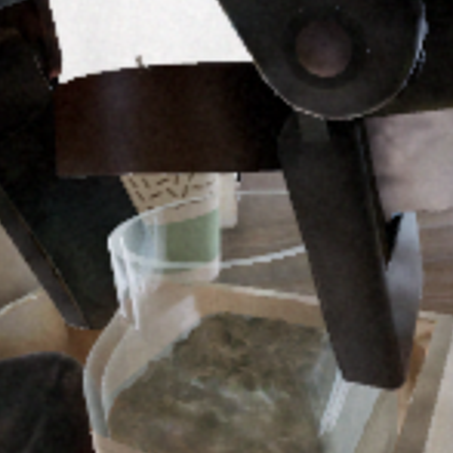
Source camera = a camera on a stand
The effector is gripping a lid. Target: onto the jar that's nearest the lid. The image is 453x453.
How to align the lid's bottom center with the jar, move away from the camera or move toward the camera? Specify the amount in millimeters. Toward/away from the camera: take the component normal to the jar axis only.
away, 2 mm

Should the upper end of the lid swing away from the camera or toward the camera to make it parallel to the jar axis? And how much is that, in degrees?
toward, 11°

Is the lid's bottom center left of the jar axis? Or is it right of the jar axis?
left
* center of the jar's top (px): [229, 221]
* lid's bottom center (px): [207, 172]
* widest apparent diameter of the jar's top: 246 px
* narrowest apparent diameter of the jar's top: 74 px
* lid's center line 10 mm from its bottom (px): [206, 106]
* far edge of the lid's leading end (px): [207, 171]
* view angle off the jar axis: 73°
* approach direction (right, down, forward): [0.12, 0.97, 0.22]
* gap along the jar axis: 9 mm
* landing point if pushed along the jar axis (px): [214, 226]
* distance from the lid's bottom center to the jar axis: 3 mm
